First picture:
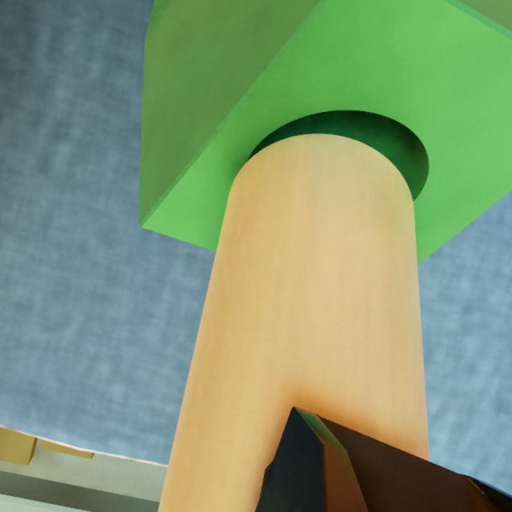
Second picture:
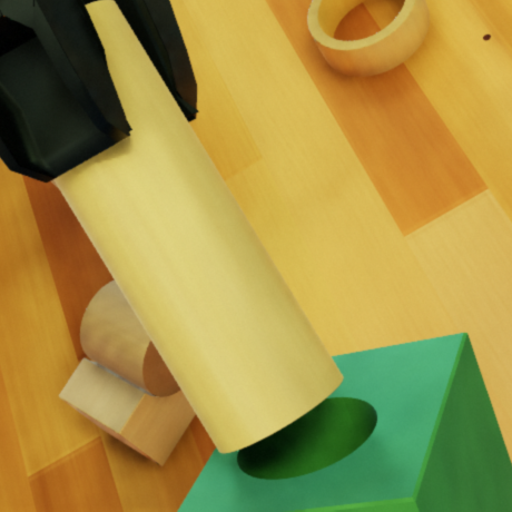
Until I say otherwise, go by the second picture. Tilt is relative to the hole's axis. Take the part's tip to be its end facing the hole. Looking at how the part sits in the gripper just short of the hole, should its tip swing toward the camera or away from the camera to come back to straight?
Its tip should swing 15° away from the camera.

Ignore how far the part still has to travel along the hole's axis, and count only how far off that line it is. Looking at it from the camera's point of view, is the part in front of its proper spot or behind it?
front

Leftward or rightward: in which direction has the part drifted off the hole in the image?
Leftward

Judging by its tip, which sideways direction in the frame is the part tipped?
Right

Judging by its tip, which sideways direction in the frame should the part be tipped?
Left
